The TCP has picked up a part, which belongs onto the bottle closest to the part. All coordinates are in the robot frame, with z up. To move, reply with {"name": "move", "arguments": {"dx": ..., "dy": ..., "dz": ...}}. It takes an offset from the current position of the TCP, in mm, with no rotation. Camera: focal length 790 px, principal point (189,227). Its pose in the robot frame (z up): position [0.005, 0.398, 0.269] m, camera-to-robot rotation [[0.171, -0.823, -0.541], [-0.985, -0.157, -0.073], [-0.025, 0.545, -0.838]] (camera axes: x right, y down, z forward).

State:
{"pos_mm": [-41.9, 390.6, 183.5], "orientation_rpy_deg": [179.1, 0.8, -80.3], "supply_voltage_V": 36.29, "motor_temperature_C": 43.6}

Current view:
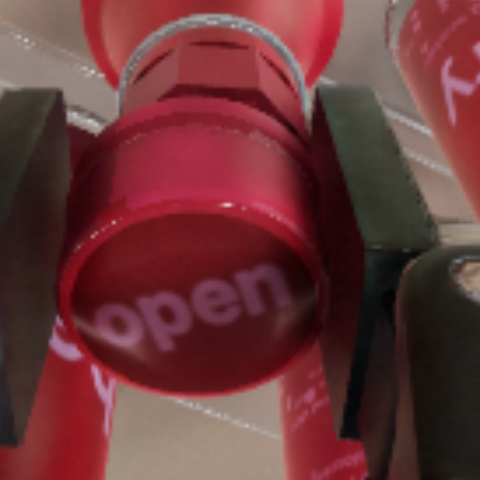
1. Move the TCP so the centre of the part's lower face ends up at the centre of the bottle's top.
{"name": "move", "arguments": {"dx": 3.0, "dy": -1.3, "dz": -3.3}}
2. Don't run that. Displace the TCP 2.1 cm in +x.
{"name": "move", "arguments": {"dx": 21.0, "dy": 0.0, "dz": 0.0}}
